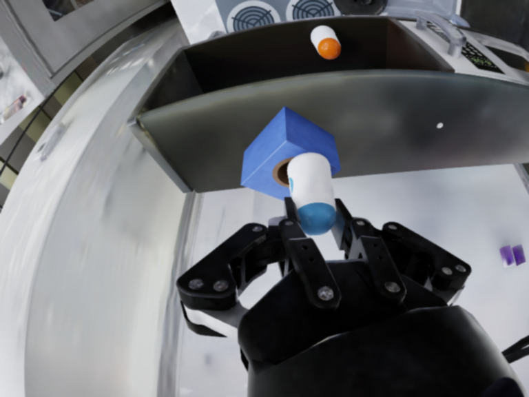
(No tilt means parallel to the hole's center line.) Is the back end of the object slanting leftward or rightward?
It slants rightward.
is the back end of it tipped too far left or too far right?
right
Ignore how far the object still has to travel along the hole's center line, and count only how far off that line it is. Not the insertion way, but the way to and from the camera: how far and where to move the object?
13.3 mm farther from the camera
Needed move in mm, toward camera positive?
-13.3 mm
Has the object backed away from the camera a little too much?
No
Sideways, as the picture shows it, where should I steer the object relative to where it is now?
Further left
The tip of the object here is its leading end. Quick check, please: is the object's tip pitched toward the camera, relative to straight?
No
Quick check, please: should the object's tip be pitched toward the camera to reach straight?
Yes
